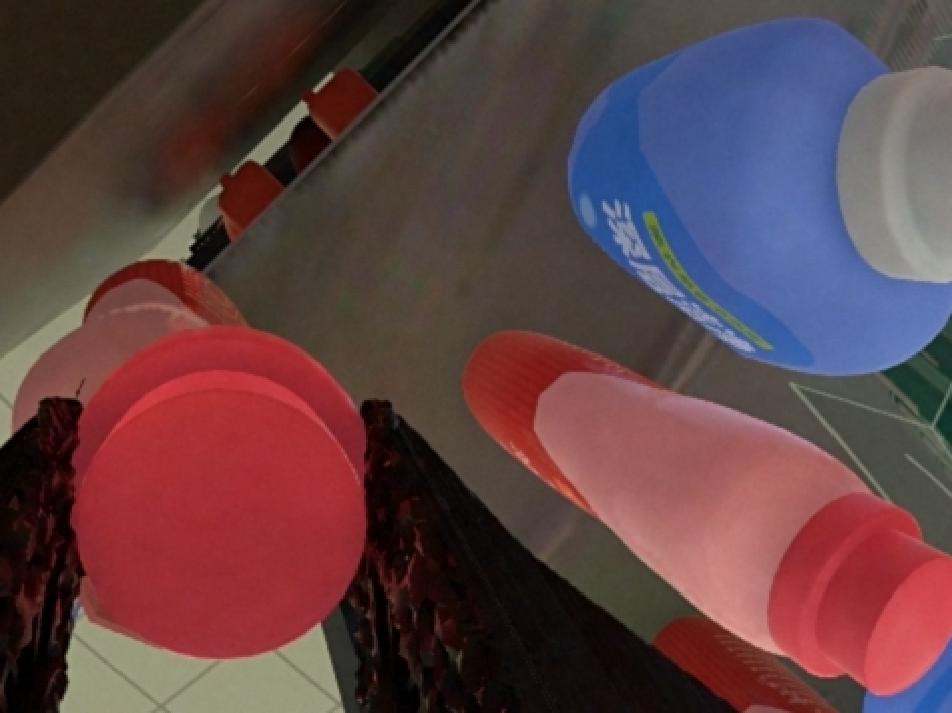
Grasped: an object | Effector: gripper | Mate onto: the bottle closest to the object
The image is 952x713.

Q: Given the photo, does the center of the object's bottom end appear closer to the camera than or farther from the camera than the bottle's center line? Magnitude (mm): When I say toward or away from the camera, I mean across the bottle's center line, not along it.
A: Closer, 19.2 mm

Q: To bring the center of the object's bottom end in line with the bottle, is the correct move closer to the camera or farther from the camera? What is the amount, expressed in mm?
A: Farther, 19.2 mm

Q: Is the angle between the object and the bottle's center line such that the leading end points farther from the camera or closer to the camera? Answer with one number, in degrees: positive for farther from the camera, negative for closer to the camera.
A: +5

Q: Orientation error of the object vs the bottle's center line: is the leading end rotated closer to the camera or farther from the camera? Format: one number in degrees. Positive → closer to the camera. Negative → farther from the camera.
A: -5

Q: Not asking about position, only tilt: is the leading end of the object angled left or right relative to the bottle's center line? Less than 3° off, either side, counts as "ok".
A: ok

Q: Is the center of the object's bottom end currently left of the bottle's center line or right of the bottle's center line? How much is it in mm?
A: Right, 7.1 mm

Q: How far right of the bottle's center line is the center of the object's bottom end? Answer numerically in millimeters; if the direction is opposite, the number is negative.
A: +7.1

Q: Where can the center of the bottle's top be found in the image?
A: (161, 561)

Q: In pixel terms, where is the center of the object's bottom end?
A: (220, 469)

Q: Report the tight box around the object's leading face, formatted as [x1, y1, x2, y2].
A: [76, 325, 363, 601]

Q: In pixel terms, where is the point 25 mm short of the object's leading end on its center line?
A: (221, 527)

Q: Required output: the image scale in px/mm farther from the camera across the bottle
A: 6.1

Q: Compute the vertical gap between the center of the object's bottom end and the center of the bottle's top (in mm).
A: 13.2 mm

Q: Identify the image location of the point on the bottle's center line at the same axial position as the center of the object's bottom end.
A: (156, 601)

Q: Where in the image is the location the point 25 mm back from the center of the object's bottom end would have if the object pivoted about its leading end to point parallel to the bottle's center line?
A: (223, 547)

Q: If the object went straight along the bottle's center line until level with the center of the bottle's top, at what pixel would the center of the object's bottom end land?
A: (218, 440)

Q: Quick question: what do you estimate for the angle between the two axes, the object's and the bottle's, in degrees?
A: 5°
